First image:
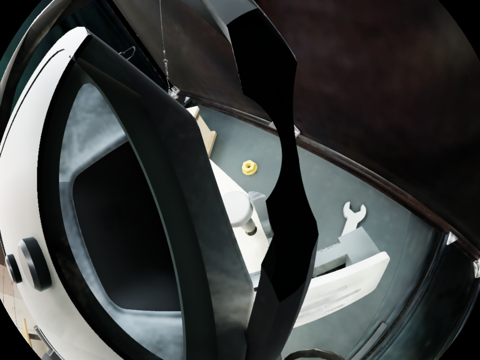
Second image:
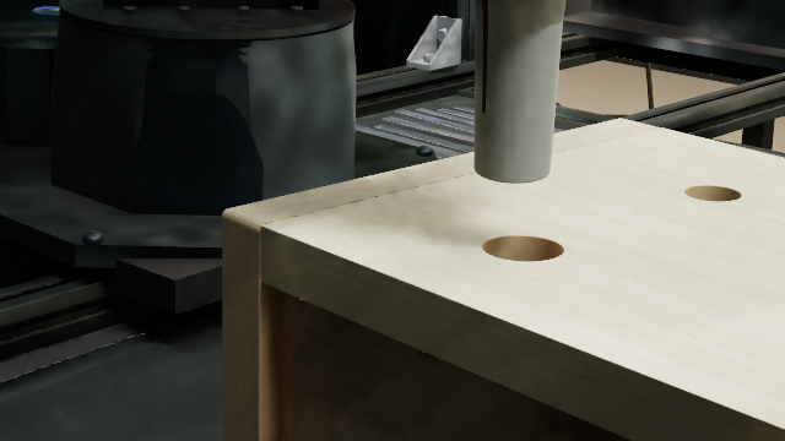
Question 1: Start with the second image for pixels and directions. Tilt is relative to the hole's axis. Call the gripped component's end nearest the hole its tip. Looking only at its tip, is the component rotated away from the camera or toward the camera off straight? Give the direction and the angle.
Away from the camera, 5°

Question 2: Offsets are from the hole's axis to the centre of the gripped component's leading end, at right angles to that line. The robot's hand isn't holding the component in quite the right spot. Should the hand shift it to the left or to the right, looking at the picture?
It should shift it to the right.

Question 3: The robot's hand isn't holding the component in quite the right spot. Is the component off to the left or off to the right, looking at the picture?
It's off to the left.

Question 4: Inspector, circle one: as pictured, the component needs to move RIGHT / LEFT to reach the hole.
Right
